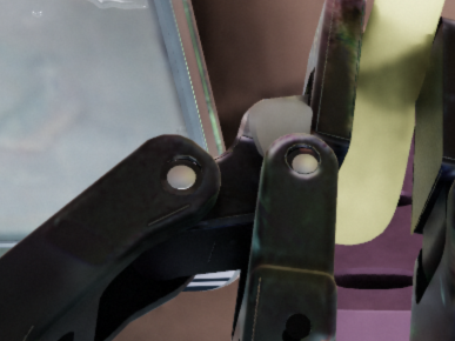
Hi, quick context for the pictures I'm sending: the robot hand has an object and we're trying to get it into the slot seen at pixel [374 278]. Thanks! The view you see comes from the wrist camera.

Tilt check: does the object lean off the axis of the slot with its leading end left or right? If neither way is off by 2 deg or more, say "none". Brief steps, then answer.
Leading end at (337, 240)
50 mm back along its center line: (376, 116)
If it were straight, that would be at (330, 85)
The difference has a component of 44.8 px right
At about 4.47 px/mm, that's 44.8 / 4.47 = 10.0 mm
Its tail end leans asin(10.0 / 50) = 12° that way, so its leading end points left
So: Left

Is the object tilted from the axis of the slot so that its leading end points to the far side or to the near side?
Far side

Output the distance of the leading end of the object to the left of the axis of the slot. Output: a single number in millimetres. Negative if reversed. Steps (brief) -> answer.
Leading end at (337, 240), slot at (374, 278)
Gap along the axis ≈ 21.1 mm
Pushed straight in, it lands at (339, 294)
Its miss has a component of 34.8 px left
Scale that way ≈ 3.67 px/mm
Offset = 34.8 / 3.67 = 9.5 mm
So: 9.5

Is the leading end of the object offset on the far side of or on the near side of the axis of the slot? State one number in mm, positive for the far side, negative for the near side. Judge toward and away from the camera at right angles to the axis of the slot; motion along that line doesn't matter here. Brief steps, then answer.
Leading end at (337, 240), slot at (374, 278)
Gap along the axis ≈ 21.1 mm
Pushed straight in, it lands at (339, 294)
Its miss has a component of 15.2 px to the near side
Scale that way ≈ 3.04 px/mm
Offset = 15.2 / 3.04 = 5.0 mm
So: -5.0
